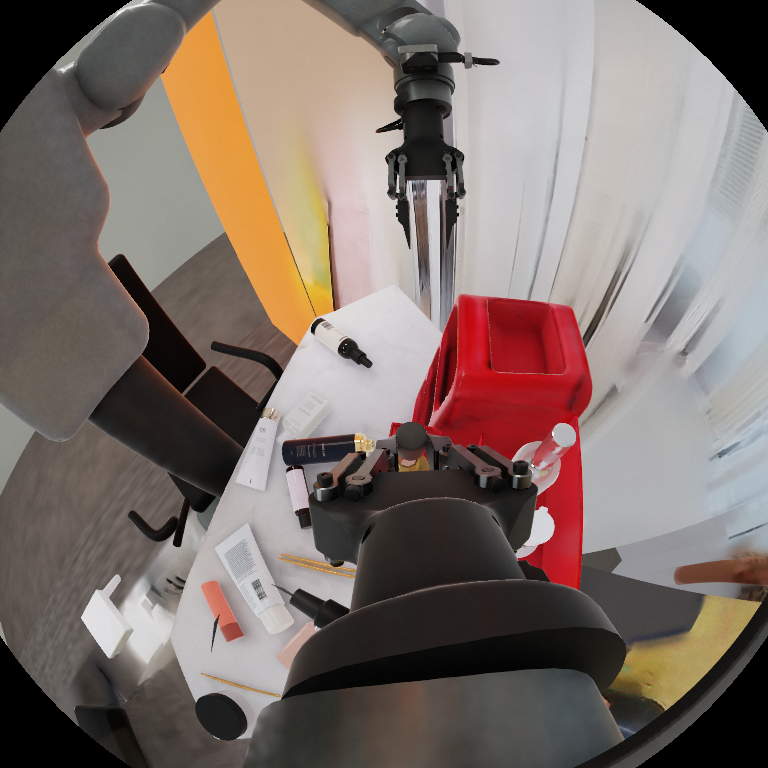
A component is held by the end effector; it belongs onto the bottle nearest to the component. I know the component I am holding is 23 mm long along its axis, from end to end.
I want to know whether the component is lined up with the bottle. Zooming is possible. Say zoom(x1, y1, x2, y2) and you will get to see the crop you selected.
zoom(350, 400, 450, 500)
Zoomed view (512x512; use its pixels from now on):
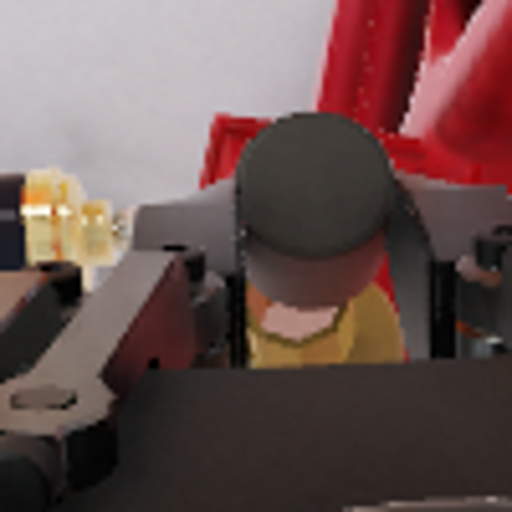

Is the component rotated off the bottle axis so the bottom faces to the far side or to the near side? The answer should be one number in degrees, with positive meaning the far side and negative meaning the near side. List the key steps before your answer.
If it were straight, the component would be seen about 22° from end-on
It's seen about 21° from end-on
Its top leans 22 - 21 = 1° to the near side, so its bottom points to the far side
Answer: 1

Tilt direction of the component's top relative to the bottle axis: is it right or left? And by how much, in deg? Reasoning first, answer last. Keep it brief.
Bottom at [310, 242]
20 mm back along its center line: [314, 190]
If it were straight, that would be at [303, 188]
The difference has a component of 10.3 px right
At about 7.42 px/mm, that's 10.3 / 7.42 = 1.4 mm
Its top leans asin(1.4 / 20) = 4° that way, so its bottom points left
Answer: Right, 4°

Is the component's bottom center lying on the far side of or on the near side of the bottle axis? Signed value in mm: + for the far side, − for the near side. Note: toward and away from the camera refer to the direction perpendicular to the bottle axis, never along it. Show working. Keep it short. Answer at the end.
Bottom at [310, 242], bottle at [294, 295]
Gap along the axis ≈ 10.6 mm
Pushed straight on, it lands at [314, 268]
Its miss has a component of 23.8 px to the far side
Scale that way ≈ 6.14 px/mm
Offset = 23.8 / 6.14 = 3.9 mm
Answer: 3.9
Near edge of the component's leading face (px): [321, 313]
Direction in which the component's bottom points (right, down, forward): [0.05, 0.53, 0.84]
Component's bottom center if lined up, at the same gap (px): [289, 270]
